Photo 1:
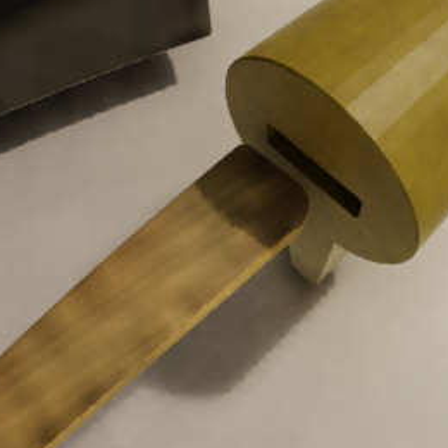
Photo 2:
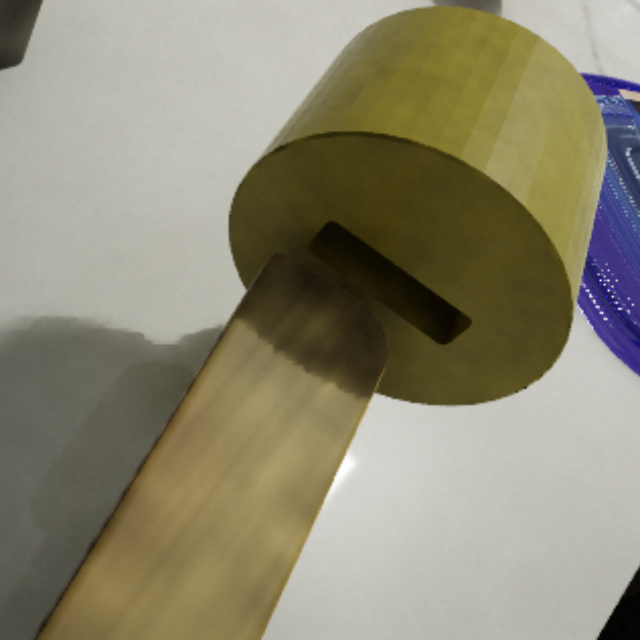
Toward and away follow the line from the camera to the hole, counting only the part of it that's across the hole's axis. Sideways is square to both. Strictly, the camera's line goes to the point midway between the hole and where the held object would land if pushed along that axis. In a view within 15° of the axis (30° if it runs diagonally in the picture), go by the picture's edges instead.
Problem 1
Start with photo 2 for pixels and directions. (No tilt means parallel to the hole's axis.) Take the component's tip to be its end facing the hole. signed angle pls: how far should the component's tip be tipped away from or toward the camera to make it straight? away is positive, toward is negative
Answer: -3°

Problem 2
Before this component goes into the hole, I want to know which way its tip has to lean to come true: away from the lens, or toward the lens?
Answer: Toward the lens

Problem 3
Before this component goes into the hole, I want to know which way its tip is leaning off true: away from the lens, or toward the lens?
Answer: Away from the lens

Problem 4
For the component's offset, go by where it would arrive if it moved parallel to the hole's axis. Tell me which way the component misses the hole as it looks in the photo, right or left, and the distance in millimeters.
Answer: Left, 7.8 millimeters

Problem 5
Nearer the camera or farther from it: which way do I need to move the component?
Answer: Nearer the camera.

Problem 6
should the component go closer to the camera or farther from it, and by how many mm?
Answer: closer to the camera, 6.1 mm
